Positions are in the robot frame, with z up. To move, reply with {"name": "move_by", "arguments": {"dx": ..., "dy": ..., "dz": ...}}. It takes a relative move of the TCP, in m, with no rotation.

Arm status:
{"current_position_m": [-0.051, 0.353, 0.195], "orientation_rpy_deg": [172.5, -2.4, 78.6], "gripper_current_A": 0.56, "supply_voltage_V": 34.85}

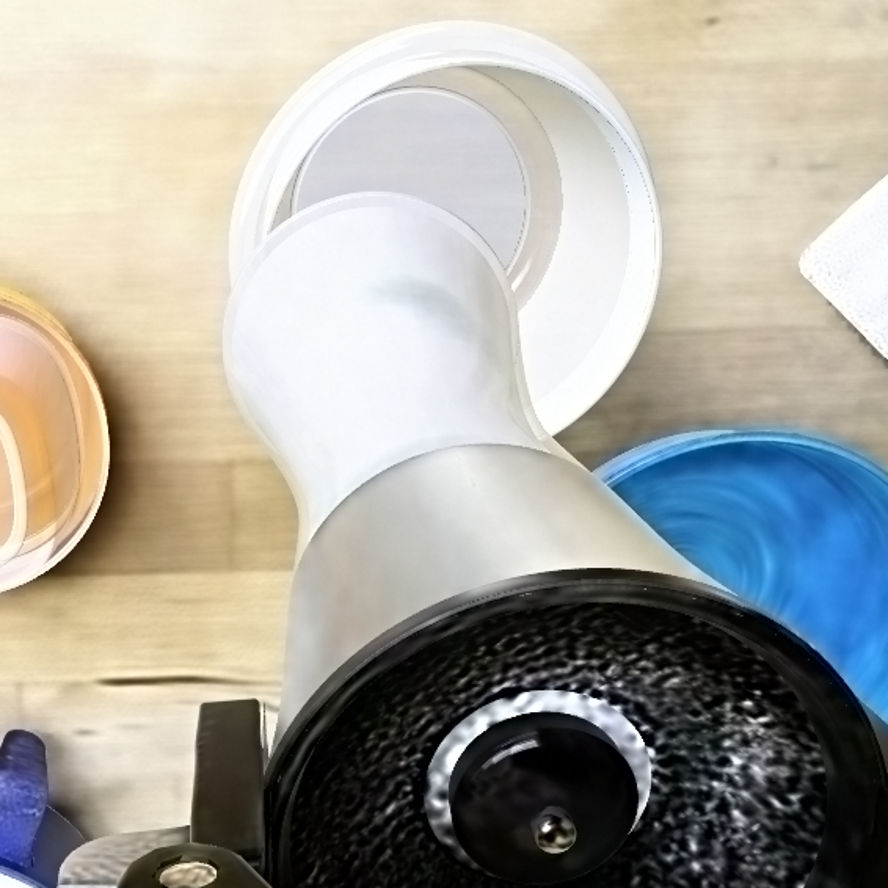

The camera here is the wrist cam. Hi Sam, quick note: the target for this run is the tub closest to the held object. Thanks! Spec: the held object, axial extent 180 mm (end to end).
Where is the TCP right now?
[-0.051, 0.353, 0.195]
